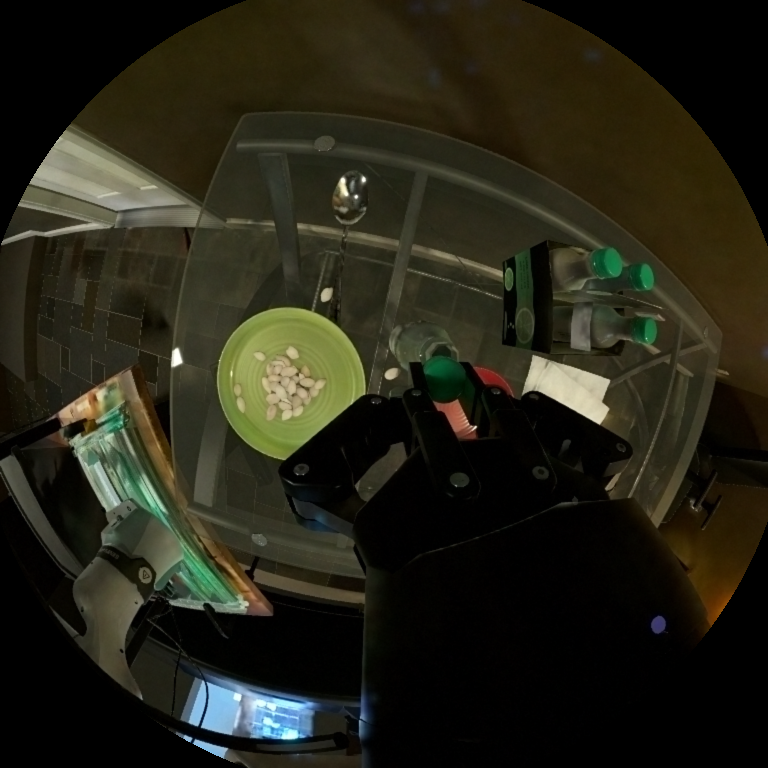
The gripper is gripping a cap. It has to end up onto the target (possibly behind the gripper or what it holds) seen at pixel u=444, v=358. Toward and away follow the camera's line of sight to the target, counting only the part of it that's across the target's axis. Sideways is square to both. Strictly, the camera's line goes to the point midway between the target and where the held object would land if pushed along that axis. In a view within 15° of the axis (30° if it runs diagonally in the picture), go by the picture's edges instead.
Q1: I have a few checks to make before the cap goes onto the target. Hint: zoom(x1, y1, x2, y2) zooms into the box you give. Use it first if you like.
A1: zoom(390, 300, 490, 400)
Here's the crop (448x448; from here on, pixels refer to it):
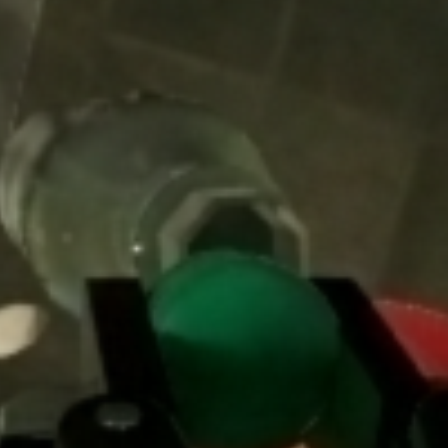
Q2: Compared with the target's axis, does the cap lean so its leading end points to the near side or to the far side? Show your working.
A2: If it were straight, the cap would be seen about 18° from end-on
It's seen about 14° from end-on
Its rear end leans 18 - 14 = 4° to the near side, so its leading end points to the far side
So: far side
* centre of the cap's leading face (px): [223, 343]
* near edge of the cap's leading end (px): [142, 295]
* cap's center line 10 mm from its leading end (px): [237, 356]
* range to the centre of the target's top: 17.8 cm
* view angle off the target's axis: 17°
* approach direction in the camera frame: [-0.05, -0.21, 0.98]
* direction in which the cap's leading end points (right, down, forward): [0.01, -0.18, 0.98]
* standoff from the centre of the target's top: 10.0 mm
